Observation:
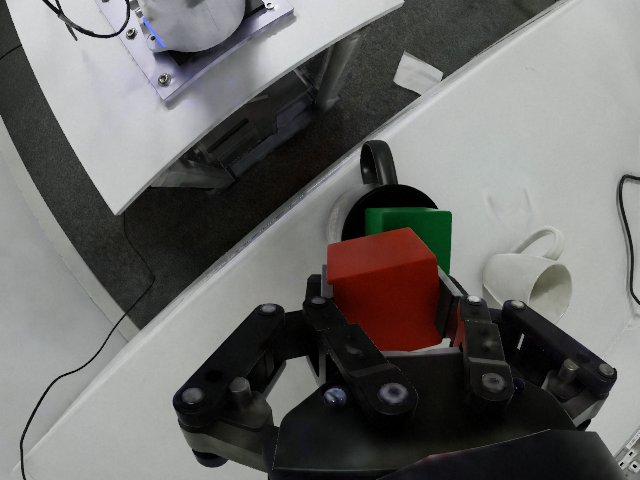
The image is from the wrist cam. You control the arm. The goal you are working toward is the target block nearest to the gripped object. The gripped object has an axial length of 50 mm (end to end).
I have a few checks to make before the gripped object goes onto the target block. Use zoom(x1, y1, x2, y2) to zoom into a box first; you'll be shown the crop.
zoom(230, 100, 520, 390)
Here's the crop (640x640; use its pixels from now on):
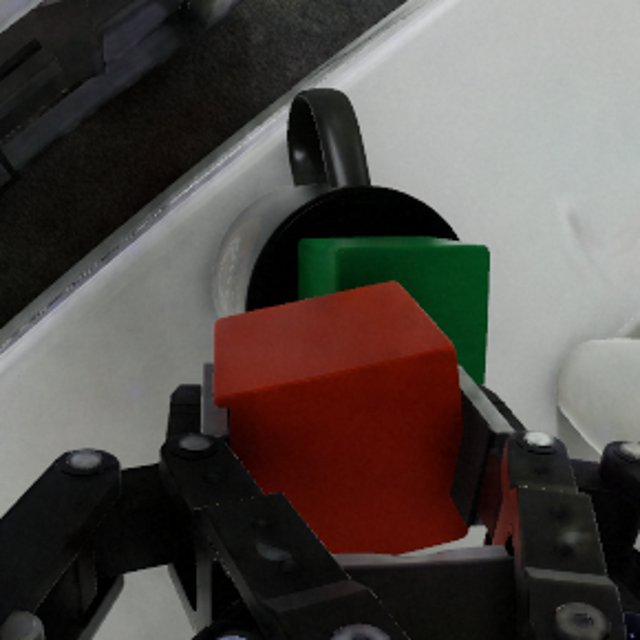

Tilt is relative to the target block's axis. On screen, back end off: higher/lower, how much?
Lower, 9°

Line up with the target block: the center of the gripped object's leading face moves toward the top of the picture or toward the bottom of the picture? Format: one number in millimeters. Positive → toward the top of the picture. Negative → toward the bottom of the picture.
11

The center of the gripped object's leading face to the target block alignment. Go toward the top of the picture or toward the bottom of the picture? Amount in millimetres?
11 mm up

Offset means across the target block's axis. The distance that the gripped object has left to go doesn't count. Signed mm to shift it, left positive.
-32 mm

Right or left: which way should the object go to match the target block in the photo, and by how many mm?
Right, 32 mm

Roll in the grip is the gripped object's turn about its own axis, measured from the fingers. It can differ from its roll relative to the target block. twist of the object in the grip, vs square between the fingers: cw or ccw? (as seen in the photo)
ccw

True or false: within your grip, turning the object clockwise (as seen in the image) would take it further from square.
False

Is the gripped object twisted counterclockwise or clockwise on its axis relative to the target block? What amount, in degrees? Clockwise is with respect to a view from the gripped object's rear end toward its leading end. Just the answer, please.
12° counterclockwise

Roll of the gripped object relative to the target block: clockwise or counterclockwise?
counterclockwise

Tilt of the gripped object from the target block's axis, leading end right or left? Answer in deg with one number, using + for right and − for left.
7

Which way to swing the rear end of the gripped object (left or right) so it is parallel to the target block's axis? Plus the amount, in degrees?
7° right

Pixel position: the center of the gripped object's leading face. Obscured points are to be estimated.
(321, 381)

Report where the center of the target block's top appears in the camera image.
(416, 330)

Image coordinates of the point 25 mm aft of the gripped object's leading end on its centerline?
(335, 423)

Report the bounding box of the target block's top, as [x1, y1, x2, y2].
[335, 245, 492, 417]

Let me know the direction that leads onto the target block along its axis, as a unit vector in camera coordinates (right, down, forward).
[-0.09, -0.16, 0.98]

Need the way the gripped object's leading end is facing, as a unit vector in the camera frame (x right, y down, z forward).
[0.02, -0.31, 0.95]

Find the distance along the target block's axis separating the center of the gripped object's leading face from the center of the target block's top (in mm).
11

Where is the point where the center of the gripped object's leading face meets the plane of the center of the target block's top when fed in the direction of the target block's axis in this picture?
(312, 372)

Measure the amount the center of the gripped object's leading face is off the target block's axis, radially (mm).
34
